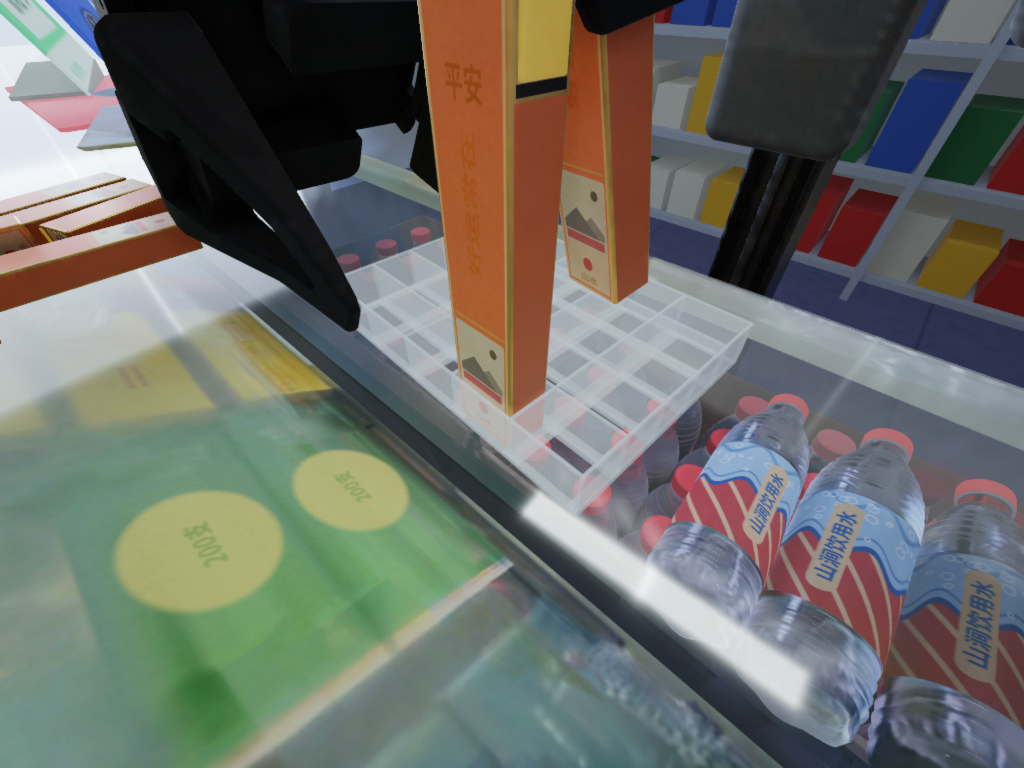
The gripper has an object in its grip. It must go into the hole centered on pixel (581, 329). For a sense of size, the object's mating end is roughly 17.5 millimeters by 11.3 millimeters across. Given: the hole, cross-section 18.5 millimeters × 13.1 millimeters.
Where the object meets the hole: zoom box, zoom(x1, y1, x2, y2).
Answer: zoom(420, 0, 850, 430)
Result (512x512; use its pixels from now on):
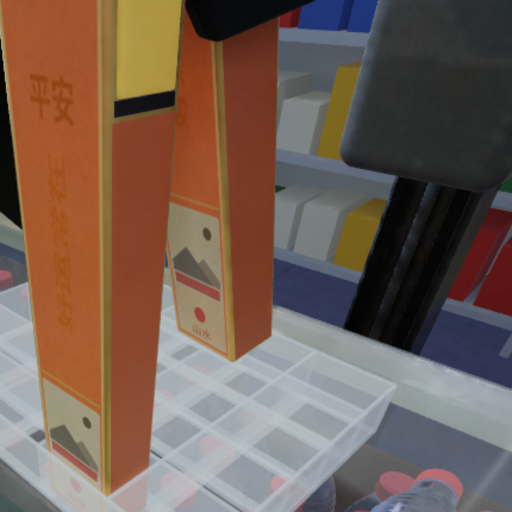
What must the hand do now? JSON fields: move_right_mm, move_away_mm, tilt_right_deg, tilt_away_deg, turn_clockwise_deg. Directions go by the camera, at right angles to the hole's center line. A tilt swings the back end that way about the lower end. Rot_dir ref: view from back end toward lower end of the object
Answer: {"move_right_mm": -4.5, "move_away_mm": -7.9, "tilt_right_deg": 11, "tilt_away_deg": 8, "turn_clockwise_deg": -9}
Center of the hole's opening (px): (192, 392)
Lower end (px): (223, 334)
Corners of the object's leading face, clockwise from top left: (176, 331), (214, 307), (273, 337), (232, 365)
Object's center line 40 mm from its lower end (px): (210, 123)
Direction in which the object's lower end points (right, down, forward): [0.21, 0.64, 0.74]
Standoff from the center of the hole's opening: 10.1 mm
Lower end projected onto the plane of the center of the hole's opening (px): (216, 374)
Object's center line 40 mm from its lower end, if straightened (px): (260, 110)
